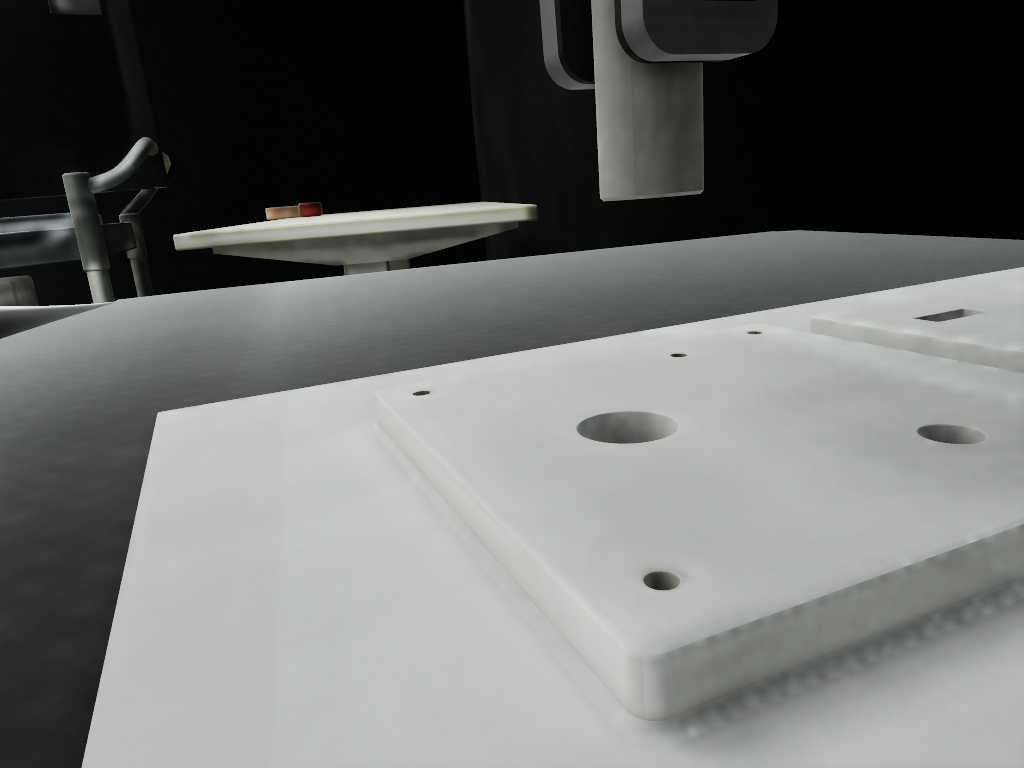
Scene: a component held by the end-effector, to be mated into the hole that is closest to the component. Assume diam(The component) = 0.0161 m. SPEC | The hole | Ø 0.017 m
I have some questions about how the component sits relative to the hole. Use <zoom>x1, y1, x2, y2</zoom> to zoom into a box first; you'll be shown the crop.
<zoom>350, 0, 880, 530</zoom>
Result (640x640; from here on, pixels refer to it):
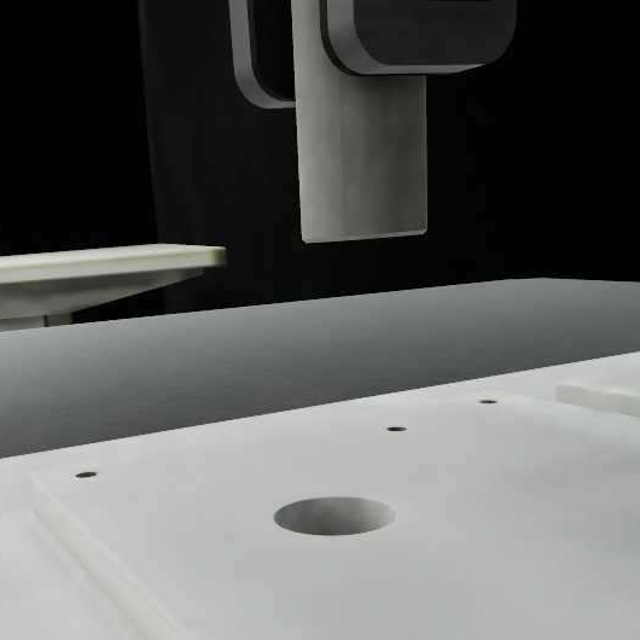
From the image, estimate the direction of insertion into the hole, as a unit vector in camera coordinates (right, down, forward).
[0.08, 0.96, 0.26]
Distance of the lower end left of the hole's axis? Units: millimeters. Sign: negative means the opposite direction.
-5.2
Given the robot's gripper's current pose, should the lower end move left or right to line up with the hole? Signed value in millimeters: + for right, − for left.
-5.2
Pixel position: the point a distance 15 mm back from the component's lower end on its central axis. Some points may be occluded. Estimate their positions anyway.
[360, 116]
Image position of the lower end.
[363, 238]
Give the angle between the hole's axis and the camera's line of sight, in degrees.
71°
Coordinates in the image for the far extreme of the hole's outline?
[335, 495]
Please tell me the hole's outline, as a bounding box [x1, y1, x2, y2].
[274, 496, 396, 534]
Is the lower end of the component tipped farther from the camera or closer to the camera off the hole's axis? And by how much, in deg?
0°
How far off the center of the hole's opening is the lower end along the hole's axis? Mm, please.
37.9 mm
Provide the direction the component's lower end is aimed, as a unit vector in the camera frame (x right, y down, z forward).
[0.08, 0.97, 0.25]
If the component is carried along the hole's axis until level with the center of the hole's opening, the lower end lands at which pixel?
[371, 513]
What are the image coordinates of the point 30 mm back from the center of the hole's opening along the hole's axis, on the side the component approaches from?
[326, 302]
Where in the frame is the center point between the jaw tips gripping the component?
[362, 20]
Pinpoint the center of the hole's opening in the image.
[334, 514]
